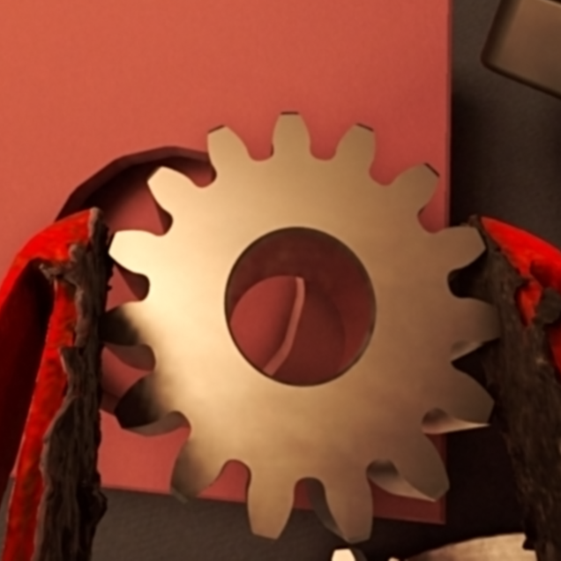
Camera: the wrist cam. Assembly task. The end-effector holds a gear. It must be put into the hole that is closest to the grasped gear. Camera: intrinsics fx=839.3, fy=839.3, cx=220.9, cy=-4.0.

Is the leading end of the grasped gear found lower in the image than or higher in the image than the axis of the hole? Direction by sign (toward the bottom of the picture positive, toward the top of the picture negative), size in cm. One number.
0.6
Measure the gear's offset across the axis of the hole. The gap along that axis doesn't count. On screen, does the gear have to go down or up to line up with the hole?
Up
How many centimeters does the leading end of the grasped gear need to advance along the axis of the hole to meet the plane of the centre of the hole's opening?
Can't tell exactly from nearly end-on: roughly 2 to 3.5 cm. A look from the side would help.
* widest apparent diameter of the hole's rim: 283 px
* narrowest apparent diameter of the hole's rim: 264 px
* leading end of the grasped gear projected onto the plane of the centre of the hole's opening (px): [275, 320]
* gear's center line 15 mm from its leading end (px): [293, 318]
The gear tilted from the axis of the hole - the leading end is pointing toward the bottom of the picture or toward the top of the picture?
down
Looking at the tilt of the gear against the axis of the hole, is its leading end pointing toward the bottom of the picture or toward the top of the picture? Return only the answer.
down
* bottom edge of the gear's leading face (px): [293, 530]
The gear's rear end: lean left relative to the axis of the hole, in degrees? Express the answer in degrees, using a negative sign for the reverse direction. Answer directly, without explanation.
0.3
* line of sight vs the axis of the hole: 4.3°
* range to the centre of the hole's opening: 14.5 cm
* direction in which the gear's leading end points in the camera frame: [0.02, 0.49, 0.87]
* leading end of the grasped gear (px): [286, 336]
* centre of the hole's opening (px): [169, 281]
